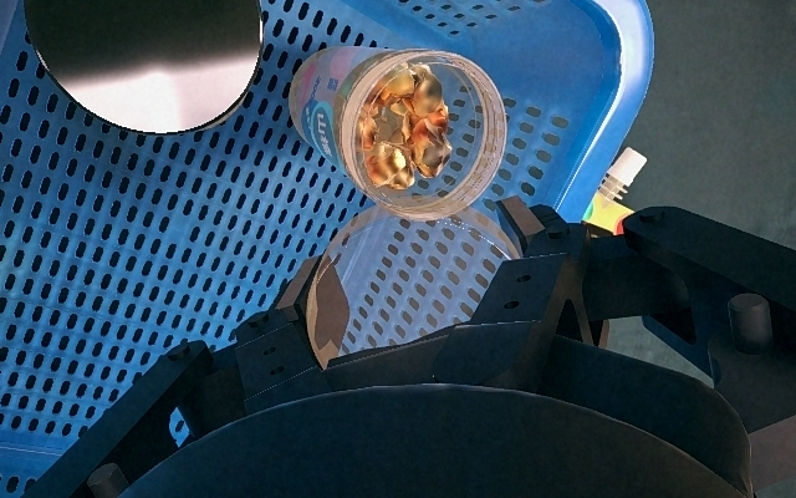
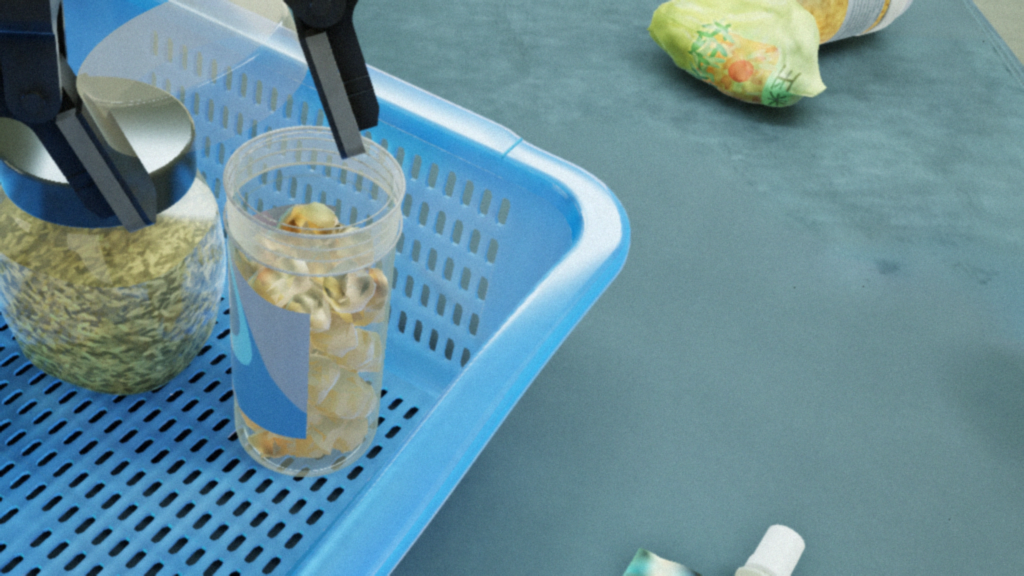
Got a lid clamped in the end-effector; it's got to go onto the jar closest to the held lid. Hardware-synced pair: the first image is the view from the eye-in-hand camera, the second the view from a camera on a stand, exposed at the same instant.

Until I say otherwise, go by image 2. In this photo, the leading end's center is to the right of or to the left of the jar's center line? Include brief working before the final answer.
Leading end at (206, 91), jar at (315, 177)
Gap along the axis ≈ 46.6 mm
Pushed straight on, it lands at (212, 231)
Its miss has a component of 103.4 px to the left
Scale that way ≈ 3.5 px/mm
Offset = 103.4 / 3.5 = 29.5 mm
Answer: Left

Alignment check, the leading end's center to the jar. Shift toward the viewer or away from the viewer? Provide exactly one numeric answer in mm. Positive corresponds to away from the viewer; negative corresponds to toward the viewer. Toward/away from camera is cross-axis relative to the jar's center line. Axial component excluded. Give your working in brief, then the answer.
Image 2: leading end at (206, 91), jar at (315, 177)
Image 1: leading end at (420, 297), jar at (433, 140)
Let g be the gap along the axis, d the offset away from image 2's camera, and s the offset to the right in image 2
s ≈ -29.6 mm
In image 2 it looks 20.2 mm out along the axis: 0.79 g + 0.61 d + 0.03 s = 20.2
In image 1 it looks 12.5 mm out along the axis: 0.43 g - 0.54 d + 0.72 s = 12.5
Solving: g = 46.5 mm, d = -25.6 mm
Answer: 25.6

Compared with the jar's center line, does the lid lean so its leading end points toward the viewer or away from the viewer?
Toward

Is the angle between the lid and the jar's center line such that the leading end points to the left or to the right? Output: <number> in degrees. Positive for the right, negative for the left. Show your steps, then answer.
Leading end at (206, 91)
10 mm back along its center line: (189, 58)
If it were straight, that would be at (204, 57)
The difference has a component of 15.5 px to the left
At about 4.2 px/mm, that's 15.5 / 4.2 = 3.7 mm
Its rear end leans asin(3.7 / 10) = 22° that way, so its leading end points to the right
Answer: 22
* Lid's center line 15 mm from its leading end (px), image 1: (420, 325)
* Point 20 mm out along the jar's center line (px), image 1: (460, 151)
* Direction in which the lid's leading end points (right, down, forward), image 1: [0.03, -0.36, 0.93]
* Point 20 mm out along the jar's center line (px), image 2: (317, 123)
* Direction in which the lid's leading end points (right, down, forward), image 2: [0.24, 0.72, 0.65]
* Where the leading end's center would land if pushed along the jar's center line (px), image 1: (366, 240)
